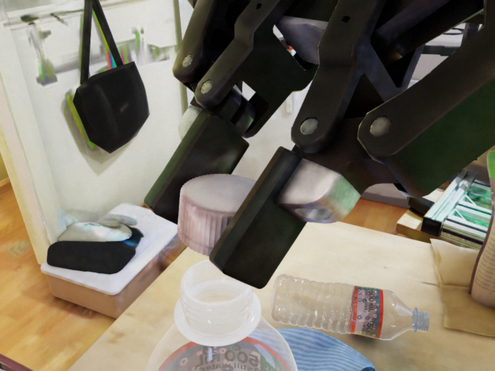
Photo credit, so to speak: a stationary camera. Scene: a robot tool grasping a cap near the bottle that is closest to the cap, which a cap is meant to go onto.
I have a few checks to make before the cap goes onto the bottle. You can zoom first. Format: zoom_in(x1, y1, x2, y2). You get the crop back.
zoom_in(160, 190, 330, 360)
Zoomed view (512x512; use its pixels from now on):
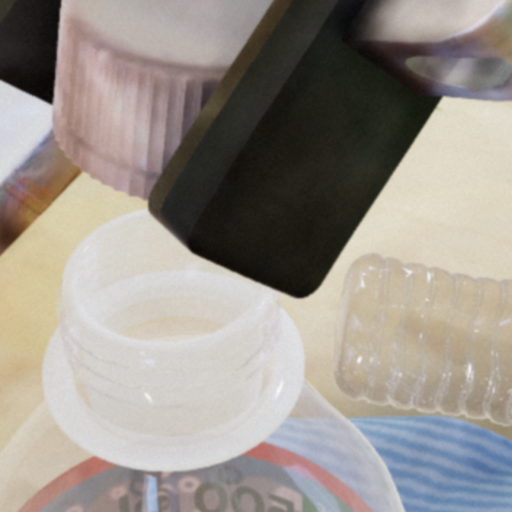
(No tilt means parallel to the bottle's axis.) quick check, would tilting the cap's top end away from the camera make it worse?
yes
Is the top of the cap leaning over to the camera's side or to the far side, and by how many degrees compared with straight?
To the far side, 4 degrees.
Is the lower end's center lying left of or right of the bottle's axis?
Right
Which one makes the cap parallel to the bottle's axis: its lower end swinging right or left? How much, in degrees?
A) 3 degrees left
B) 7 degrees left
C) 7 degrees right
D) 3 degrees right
C
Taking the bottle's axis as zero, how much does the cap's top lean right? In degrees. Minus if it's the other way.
+7
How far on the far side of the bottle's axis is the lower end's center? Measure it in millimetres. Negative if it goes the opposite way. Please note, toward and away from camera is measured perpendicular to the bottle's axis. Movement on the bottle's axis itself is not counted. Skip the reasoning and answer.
-1.1
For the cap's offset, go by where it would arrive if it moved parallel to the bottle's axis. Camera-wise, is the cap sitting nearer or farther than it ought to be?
nearer
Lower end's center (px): [193, 128]
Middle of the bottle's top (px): [168, 273]
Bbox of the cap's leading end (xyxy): [52, 60, 331, 210]
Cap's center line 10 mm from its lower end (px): [200, 47]
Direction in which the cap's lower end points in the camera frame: [-0.10, 0.90, 0.43]
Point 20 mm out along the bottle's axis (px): [158, 134]
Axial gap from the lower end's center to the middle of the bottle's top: 21.3 mm
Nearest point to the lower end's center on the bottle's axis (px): [157, 124]
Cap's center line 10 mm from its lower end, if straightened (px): [188, 50]
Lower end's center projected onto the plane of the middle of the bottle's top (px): [201, 277]
